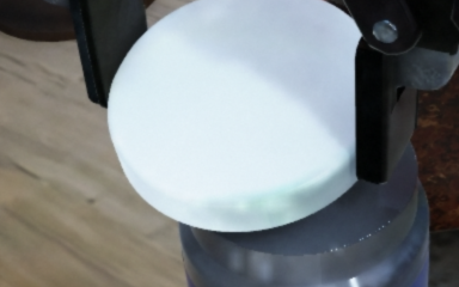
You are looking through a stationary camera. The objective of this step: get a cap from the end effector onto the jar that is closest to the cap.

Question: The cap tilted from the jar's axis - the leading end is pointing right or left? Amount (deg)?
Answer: Right, 5°
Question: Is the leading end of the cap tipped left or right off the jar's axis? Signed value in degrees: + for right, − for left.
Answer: 5
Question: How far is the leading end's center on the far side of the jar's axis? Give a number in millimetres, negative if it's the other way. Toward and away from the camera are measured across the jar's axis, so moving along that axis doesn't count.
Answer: 3.4
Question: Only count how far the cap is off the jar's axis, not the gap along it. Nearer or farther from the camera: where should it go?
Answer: nearer
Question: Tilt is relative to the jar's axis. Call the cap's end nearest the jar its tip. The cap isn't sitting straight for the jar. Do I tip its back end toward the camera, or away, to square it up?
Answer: Away
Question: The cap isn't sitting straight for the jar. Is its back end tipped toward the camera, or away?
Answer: Toward
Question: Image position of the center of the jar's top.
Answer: [298, 166]
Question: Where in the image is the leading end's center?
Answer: [248, 116]
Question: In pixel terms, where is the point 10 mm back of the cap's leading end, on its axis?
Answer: [242, 90]
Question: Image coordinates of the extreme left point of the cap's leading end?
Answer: [115, 133]
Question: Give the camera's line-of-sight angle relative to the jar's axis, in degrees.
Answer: 46°
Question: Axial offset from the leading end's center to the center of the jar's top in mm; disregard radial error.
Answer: 14.4 mm
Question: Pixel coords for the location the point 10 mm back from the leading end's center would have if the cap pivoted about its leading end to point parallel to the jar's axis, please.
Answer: [245, 84]
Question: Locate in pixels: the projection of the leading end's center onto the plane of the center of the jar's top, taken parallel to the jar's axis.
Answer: [252, 160]
